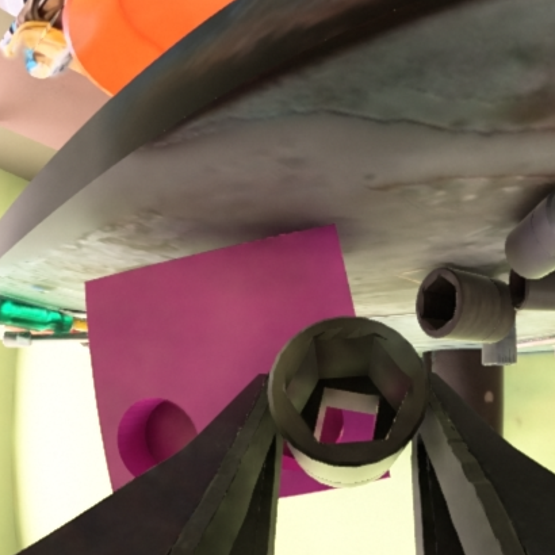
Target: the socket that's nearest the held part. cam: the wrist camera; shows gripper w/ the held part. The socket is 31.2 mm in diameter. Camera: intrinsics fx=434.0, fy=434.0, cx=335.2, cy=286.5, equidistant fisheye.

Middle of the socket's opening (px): [293, 422]
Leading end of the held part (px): [346, 433]
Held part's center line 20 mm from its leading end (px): [347, 413]
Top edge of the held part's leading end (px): [345, 381]
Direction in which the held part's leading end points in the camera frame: [0.01, 0.53, 0.85]
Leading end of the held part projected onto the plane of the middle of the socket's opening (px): [345, 425]

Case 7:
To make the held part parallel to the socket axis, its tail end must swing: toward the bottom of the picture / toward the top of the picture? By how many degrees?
19° down

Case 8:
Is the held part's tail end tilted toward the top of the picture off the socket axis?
Yes

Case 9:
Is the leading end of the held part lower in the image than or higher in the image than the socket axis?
Lower

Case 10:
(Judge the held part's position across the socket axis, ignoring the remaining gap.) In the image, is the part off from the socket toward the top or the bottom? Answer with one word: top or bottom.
bottom
